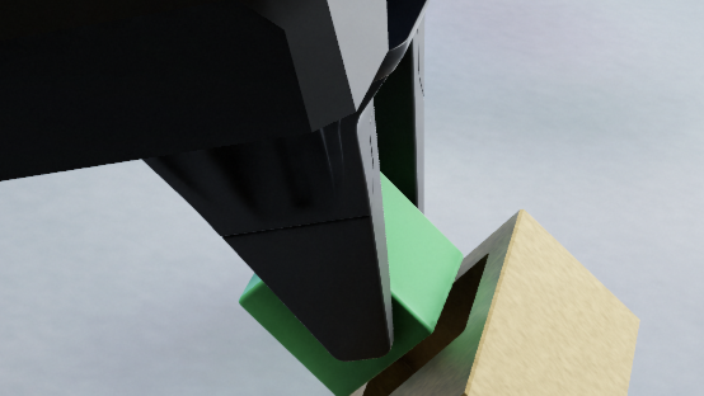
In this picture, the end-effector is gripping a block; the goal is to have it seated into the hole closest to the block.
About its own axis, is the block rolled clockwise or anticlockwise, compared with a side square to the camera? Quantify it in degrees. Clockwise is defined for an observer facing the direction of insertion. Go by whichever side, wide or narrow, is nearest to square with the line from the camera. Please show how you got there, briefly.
Across its leading end, its midline runs from (364, 366) to (454, 298)
Square to the camera, that would run from (362, 380) to (455, 285)
So it's rolled about 33° clockwise
Final answer: 33° clockwise
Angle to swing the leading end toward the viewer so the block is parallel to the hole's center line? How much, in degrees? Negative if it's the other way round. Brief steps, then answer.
If it were straight, the block would be seen about 78° from end-on
It's seen about 77° from end-on
Its back end leans 78 - 77 = 1° toward the viewer, so its leading end points away from the viewer
Final answer: 1
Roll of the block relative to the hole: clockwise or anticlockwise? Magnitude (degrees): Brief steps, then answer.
Across its leading end, its midline runs from (364, 366) to (454, 298)
Matched to the hole, that would run from (362, 370) to (455, 294)
So it's rolled about 6° clockwise
Final answer: 6° clockwise
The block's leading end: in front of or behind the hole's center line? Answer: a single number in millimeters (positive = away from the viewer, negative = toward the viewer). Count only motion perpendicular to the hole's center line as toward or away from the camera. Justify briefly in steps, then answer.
Leading end at (408, 333), hole at (421, 338)
Gap along the axis ≈ 1.9 mm
Pushed straight in, it lands at (415, 339)
Its miss has a component of 2.9 px away from the viewer
Scale that way ≈ 1.13 px/mm
Offset = 2.9 / 1.13 = 2.6 mm
Final answer: 2.6
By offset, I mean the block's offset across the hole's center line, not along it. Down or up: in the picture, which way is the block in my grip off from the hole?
down
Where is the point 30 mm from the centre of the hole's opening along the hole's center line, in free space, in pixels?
(308, 231)
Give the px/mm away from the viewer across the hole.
1.1
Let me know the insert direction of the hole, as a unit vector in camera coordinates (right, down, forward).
[0.72, 0.68, 0.09]
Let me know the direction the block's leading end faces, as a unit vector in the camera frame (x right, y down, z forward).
[0.71, 0.69, 0.11]
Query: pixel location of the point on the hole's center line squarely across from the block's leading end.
(414, 331)
